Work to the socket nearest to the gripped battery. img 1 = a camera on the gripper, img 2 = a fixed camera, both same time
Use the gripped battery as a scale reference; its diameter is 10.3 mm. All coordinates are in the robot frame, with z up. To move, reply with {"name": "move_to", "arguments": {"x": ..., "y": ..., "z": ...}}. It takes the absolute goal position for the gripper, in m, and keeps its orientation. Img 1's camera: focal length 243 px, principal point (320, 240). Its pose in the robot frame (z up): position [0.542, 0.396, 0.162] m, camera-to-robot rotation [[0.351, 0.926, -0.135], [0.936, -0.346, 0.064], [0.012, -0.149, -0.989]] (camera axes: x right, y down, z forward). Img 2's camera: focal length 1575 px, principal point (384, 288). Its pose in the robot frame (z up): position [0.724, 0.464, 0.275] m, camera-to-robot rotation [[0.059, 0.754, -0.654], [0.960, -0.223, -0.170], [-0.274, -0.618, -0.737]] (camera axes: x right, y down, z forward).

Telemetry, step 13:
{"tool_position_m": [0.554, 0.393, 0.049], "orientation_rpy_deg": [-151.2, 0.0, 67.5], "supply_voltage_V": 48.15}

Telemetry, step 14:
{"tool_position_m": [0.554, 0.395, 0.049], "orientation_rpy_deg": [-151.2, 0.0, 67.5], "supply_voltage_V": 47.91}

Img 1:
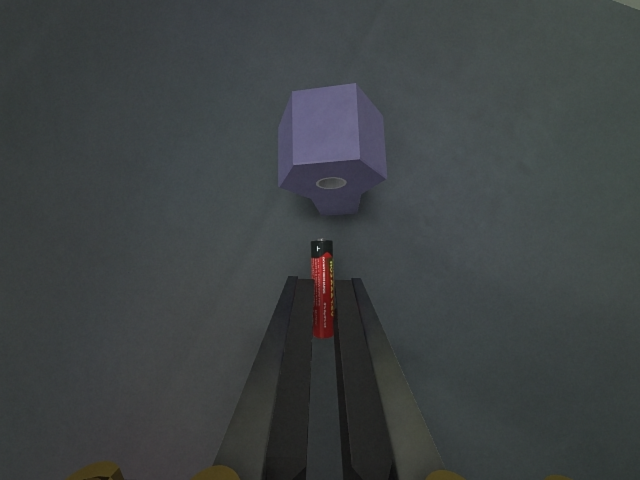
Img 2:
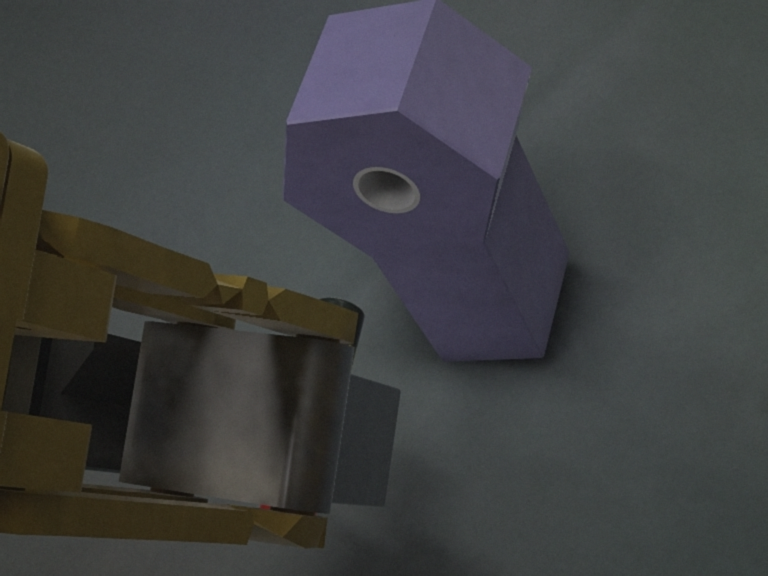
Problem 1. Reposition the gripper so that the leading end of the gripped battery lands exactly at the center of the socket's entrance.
{"name": "move_to", "arguments": {"x": 0.533, "y": 0.407, "z": 0.055}}
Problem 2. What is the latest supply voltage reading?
47.91 V
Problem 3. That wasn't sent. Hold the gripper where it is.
{"name": "move_to", "arguments": {"x": 0.554, "y": 0.395, "z": 0.049}}
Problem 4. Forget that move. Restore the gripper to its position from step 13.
{"name": "move_to", "arguments": {"x": 0.554, "y": 0.393, "z": 0.049}}
